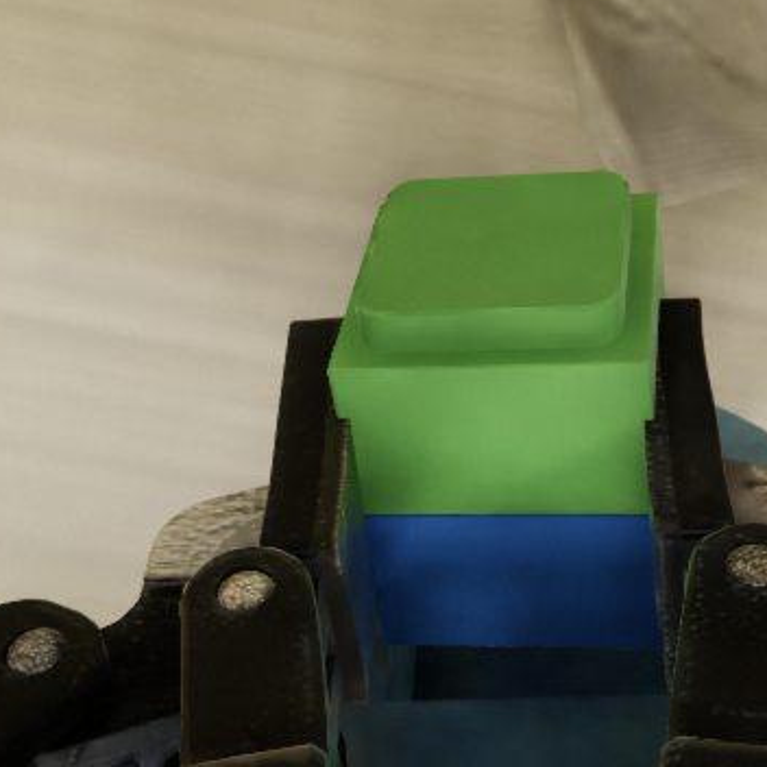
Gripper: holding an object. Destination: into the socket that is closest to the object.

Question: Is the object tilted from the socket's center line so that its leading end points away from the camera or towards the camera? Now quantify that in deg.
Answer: towards, 2.4°

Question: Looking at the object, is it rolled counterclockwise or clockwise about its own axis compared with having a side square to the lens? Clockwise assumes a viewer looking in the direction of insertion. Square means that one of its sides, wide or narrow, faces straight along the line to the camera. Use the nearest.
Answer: clockwise

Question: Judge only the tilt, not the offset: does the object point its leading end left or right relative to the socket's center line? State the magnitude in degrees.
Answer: right, 0.7°

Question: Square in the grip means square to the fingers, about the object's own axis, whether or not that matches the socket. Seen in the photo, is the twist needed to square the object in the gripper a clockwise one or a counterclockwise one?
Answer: It's a counterclockwise twist.

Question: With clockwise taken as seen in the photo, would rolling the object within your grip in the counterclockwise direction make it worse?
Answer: No

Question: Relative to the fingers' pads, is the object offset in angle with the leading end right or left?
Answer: right

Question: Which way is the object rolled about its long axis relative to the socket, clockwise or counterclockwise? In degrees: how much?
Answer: clockwise, 4.5°

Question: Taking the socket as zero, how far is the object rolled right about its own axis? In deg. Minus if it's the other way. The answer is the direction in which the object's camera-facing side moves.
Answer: -4.5

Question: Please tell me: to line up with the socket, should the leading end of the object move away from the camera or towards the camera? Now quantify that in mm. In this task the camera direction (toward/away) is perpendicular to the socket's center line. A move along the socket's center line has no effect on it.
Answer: towards, 2 mm

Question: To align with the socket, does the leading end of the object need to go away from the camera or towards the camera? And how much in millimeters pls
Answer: towards, 2 mm

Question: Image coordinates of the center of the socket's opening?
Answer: (530, 588)

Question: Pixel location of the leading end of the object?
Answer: (538, 547)

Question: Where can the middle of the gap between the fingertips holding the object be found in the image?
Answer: (507, 372)

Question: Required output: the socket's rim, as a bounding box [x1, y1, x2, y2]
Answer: [383, 487, 678, 701]

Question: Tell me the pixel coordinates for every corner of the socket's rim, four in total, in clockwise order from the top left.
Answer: (404, 499), (661, 487), (678, 693), (383, 701)

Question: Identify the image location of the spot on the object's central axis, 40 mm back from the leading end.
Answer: (499, 262)

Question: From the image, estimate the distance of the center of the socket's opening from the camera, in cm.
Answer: 19.9 cm

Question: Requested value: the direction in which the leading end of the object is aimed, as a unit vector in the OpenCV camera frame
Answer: [0.15, 0.84, 0.52]

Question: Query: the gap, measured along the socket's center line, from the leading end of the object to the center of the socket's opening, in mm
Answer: 5 mm

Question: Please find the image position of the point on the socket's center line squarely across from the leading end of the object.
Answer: (526, 559)

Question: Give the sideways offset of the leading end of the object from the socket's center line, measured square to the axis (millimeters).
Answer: 2 mm
